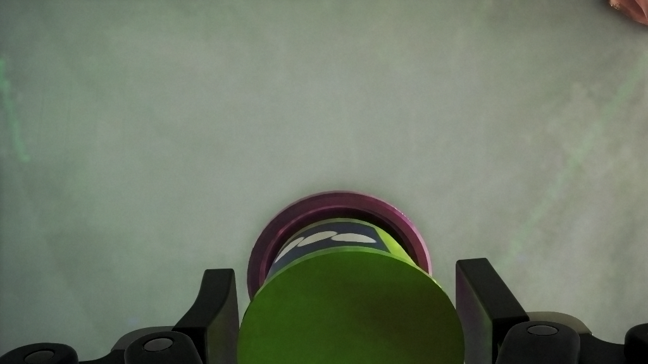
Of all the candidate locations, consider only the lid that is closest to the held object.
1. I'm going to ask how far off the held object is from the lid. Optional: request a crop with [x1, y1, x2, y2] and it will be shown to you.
[140, 84, 420, 364]
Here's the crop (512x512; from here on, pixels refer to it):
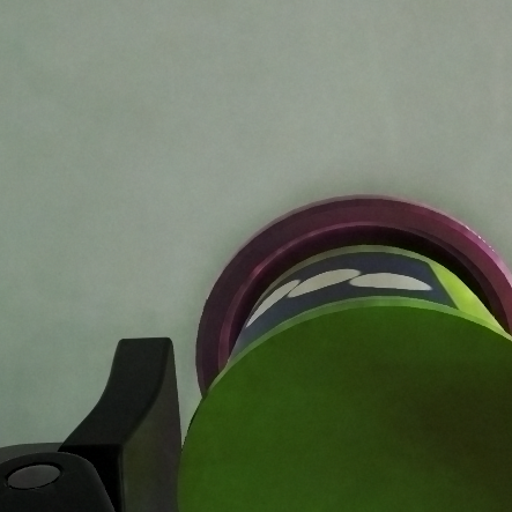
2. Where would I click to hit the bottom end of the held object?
(366, 357)
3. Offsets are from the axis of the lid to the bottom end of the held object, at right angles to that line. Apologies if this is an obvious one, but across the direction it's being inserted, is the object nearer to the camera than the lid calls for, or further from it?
nearer
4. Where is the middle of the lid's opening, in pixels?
(364, 357)
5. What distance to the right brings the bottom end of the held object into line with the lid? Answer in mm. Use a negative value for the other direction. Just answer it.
-0.3
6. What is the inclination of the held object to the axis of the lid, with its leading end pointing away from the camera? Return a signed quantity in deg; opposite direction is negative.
-3
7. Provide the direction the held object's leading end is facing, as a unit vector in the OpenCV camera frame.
[0.01, -0.21, 0.98]
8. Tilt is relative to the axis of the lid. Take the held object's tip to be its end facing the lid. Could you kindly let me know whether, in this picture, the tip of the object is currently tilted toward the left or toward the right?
The tip is tilted toward the right.
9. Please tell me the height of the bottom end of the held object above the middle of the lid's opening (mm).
2.8
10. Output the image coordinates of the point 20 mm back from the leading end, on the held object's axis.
(367, 409)
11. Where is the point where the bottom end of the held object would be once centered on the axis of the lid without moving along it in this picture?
(365, 362)
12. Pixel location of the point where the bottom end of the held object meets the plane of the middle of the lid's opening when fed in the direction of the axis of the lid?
(365, 352)
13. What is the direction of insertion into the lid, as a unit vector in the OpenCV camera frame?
[-0.01, -0.15, 0.99]
